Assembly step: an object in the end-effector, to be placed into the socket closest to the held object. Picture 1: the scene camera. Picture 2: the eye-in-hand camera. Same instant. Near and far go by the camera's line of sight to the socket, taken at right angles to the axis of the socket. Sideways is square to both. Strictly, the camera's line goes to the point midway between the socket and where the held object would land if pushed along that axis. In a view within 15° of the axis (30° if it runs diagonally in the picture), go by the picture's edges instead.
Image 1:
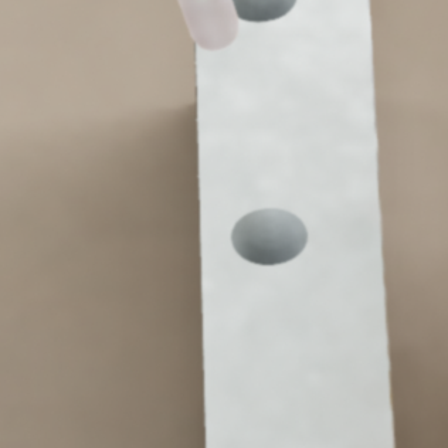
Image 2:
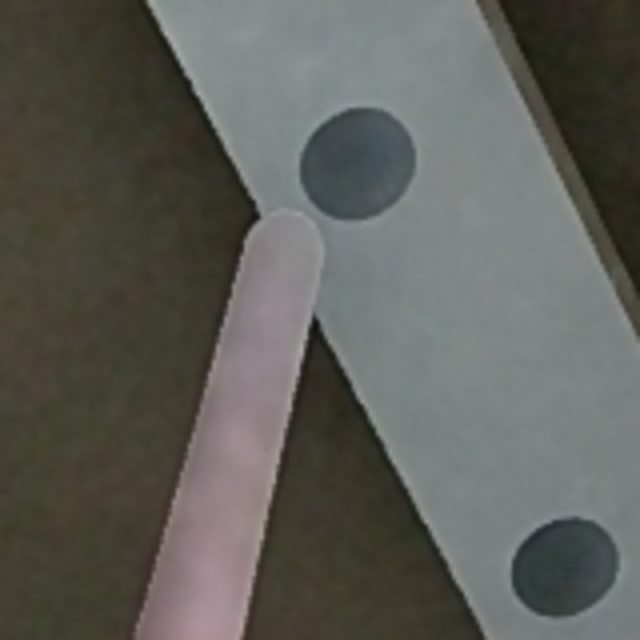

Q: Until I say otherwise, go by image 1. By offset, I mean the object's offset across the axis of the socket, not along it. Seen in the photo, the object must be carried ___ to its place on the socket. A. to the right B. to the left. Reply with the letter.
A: A

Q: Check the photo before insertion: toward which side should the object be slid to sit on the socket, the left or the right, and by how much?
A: The right, 4 mm

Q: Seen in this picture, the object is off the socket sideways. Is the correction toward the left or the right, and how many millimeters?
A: Toward the right, 4 mm

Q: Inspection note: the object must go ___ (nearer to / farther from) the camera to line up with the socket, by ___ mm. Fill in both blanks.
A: Nearer to, 8 mm

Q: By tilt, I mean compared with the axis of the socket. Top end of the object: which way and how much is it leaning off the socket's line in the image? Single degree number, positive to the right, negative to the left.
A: -13°

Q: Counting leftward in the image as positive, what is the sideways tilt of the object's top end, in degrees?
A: 13°

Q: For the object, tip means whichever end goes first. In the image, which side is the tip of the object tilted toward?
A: Right

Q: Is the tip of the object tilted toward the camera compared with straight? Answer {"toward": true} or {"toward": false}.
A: {"toward": true}

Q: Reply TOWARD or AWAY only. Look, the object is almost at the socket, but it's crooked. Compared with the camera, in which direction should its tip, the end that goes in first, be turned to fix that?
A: AWAY
